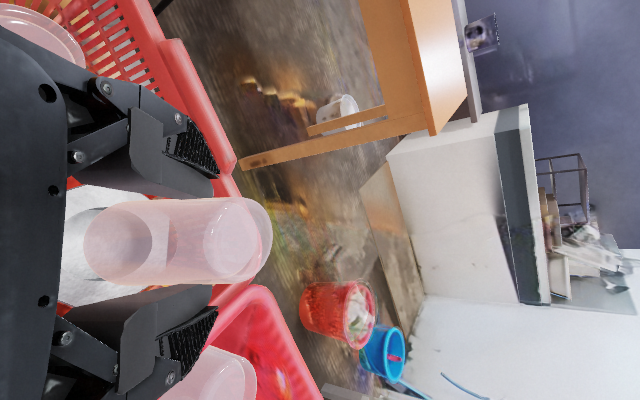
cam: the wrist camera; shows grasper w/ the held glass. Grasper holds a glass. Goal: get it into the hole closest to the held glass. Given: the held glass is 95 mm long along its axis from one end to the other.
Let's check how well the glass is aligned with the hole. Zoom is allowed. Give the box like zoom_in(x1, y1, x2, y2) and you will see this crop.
zoom_in(0, 60, 340, 400)
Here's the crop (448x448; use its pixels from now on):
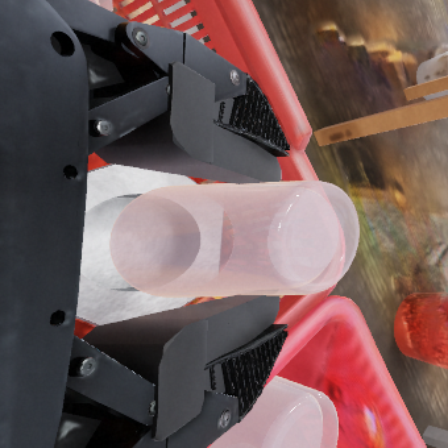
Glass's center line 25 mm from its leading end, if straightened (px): [204, 239]
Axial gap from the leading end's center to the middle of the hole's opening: 57.8 mm
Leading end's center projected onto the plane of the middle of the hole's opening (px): [136, 241]
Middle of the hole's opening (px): [142, 241]
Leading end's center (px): [180, 240]

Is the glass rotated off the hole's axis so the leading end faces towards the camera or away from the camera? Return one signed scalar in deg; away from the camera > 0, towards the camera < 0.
-10

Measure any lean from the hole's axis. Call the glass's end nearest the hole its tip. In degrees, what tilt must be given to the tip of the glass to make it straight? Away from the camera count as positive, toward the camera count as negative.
+10°

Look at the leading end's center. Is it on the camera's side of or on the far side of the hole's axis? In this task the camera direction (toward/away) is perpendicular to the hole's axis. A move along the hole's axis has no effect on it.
Camera's side
